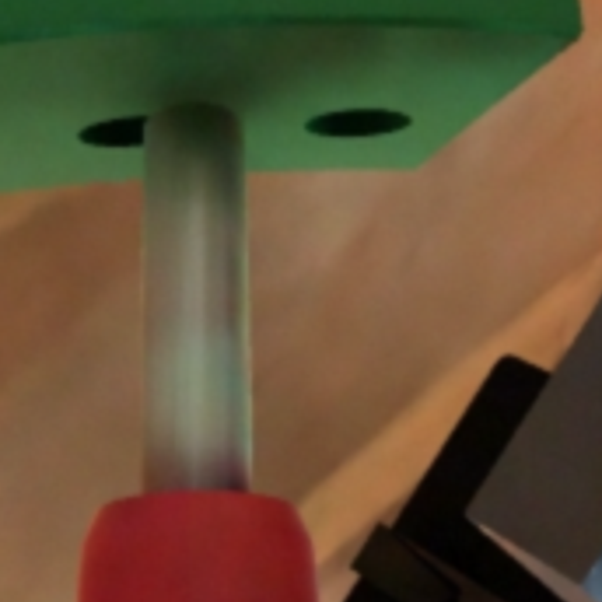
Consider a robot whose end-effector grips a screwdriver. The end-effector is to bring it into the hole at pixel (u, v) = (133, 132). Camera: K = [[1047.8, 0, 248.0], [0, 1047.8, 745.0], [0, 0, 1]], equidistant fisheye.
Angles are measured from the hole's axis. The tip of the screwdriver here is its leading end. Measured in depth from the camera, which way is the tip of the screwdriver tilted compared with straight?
Away from the camera

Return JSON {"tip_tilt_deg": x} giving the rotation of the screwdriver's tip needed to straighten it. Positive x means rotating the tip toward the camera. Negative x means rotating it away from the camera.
{"tip_tilt_deg": 16}

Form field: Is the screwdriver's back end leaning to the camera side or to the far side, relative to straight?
The back end leans 16° to the camera side.

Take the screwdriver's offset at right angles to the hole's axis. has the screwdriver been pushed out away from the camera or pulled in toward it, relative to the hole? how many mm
pulled in toward the camera, 7.1 mm

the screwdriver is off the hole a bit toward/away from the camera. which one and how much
toward, 7.1 mm

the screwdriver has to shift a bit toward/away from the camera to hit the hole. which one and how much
away, 7.1 mm

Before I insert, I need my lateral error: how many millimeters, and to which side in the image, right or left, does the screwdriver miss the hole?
4.9 mm, right

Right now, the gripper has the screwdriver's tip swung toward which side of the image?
Right

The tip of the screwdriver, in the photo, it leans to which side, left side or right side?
right
